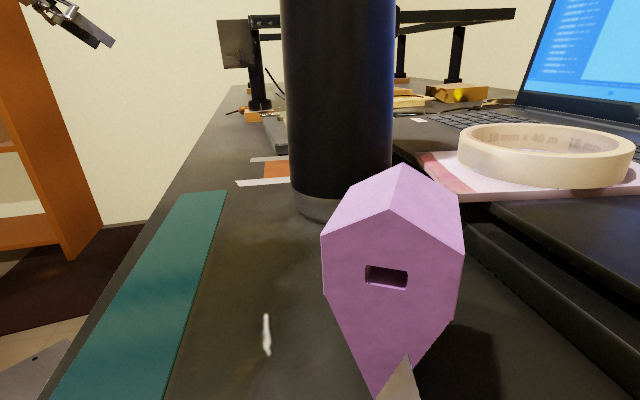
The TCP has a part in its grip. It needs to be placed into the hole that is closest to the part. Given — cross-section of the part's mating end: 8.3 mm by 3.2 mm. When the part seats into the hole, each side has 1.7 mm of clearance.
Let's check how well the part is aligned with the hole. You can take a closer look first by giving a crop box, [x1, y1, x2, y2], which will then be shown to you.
[320, 160, 560, 400]
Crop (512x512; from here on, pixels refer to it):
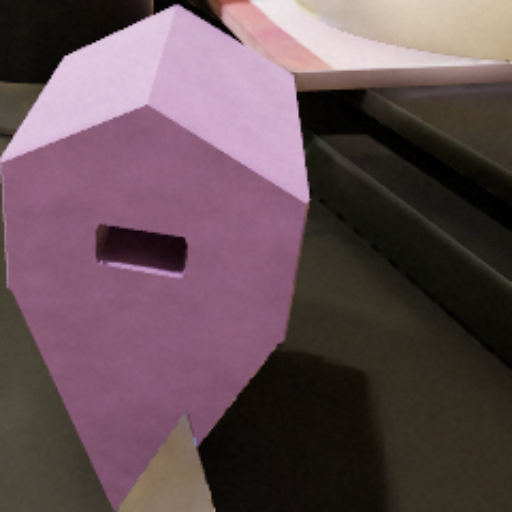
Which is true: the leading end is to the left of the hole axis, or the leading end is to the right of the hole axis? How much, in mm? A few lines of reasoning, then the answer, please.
Leading end at (184, 419), hole at (140, 251)
Gap along the axis ≈ 22.7 mm
Pushed straight in, it lands at (200, 268)
Its miss has a component of 62.2 px to the right
Scale that way ≈ 8.17 px/mm
Offset = 62.2 / 8.17 = 7.6 mm
Answer: 7.6 mm right
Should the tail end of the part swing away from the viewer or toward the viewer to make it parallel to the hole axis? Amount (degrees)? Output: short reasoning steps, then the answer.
If it were straight, the part would be seen about 50° from end-on
It's seen about 44° from end-on
Its tail end leans 50 - 44 = 6° toward the viewer, so its leading end points away from the viewer
Answer: 6° away
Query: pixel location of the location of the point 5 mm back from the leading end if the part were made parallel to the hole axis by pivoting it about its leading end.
(180, 464)
